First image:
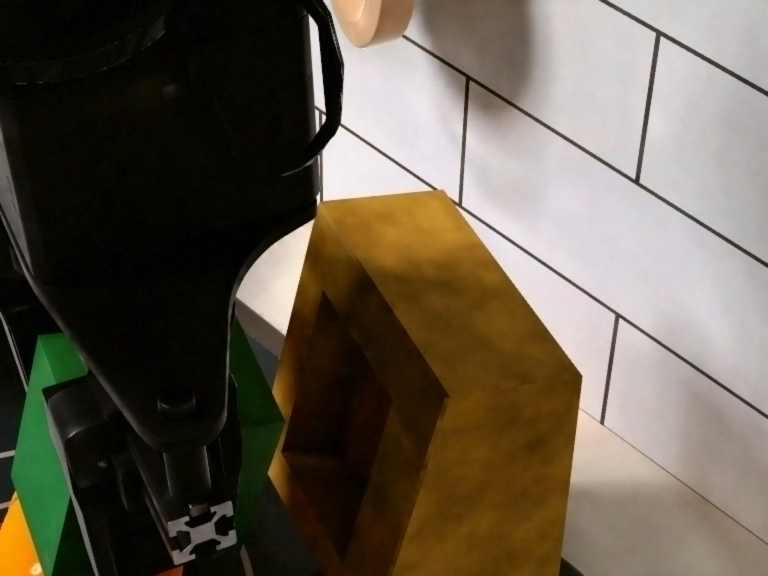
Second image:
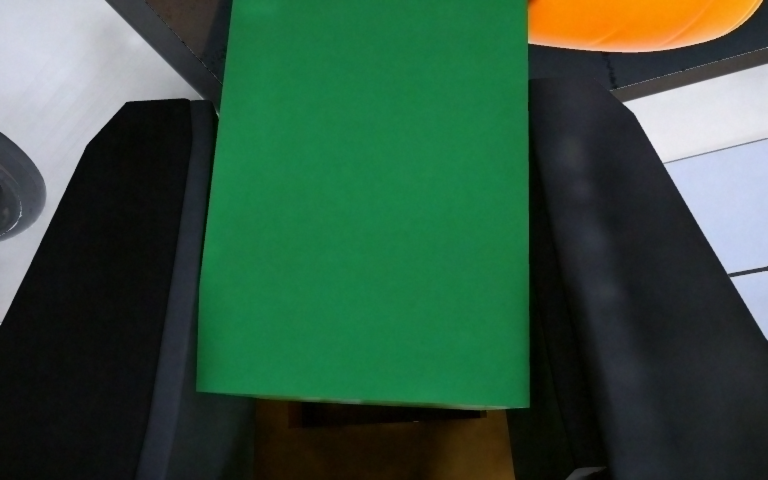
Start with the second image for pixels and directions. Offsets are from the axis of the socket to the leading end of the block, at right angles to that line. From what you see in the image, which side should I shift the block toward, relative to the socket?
The left

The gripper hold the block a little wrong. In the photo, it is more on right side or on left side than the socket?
Right side

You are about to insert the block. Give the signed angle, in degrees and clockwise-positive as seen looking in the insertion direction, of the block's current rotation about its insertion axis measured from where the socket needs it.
+5.8°

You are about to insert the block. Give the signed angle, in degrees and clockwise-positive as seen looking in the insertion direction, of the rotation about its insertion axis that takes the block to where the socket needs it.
-5.8°
